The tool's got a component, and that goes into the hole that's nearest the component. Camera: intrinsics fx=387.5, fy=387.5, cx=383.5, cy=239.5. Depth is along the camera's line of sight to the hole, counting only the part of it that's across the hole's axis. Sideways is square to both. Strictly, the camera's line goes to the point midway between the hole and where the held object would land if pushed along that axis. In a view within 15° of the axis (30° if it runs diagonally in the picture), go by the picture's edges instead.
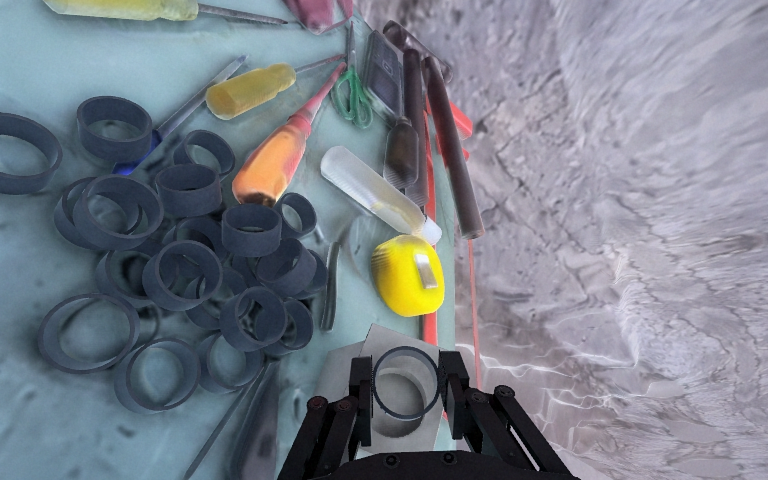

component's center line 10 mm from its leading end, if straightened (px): (407, 378)
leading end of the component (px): (404, 385)
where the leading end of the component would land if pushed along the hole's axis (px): (401, 394)
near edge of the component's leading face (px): (393, 418)
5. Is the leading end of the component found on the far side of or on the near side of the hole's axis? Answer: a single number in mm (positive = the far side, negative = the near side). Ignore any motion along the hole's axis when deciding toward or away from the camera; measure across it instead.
4
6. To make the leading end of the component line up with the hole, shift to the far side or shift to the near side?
near side
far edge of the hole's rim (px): (404, 370)
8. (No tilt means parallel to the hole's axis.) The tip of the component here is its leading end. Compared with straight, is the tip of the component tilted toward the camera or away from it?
The tip is tilted 11.1° away from the camera.
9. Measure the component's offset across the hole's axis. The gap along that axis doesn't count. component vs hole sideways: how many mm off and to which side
2 mm, right
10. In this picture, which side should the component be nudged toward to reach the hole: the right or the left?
It should be nudged toward the left.
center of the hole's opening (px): (393, 400)
